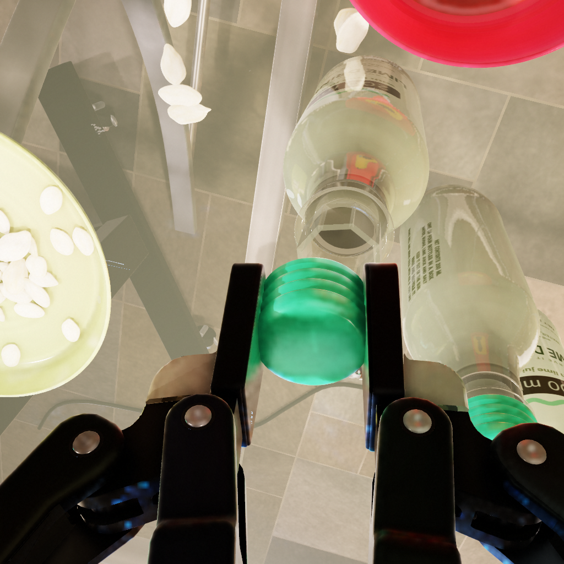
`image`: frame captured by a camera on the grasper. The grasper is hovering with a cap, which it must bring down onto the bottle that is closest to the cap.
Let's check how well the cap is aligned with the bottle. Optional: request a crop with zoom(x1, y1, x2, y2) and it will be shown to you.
zoom(220, 150, 480, 410)
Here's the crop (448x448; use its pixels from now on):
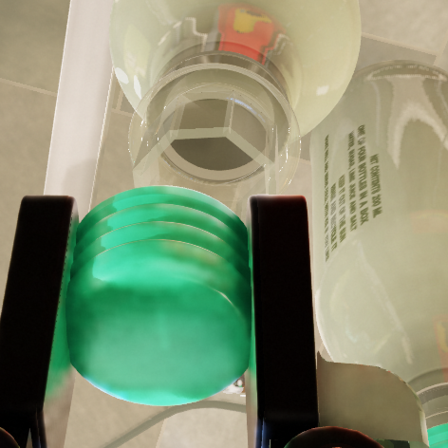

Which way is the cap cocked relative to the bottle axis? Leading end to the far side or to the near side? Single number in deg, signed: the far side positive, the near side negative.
-8.0

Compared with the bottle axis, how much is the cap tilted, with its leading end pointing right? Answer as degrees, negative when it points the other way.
-6.1

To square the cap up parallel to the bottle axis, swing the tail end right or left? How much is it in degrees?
left, 6.1 degrees

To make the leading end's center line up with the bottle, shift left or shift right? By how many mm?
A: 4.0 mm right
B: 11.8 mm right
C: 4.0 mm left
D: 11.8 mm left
A

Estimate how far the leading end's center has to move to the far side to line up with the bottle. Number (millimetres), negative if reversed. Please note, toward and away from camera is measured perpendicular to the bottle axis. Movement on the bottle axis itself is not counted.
-9.7

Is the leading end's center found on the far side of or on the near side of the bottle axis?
far side
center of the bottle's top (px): [204, 193]
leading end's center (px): [162, 257]
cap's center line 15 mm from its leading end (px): [158, 332]
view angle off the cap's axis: 39.3 degrees
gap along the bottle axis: 2.7 mm
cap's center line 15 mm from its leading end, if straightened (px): [148, 317]
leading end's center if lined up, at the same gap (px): [203, 202]
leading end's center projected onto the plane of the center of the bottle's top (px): [164, 248]
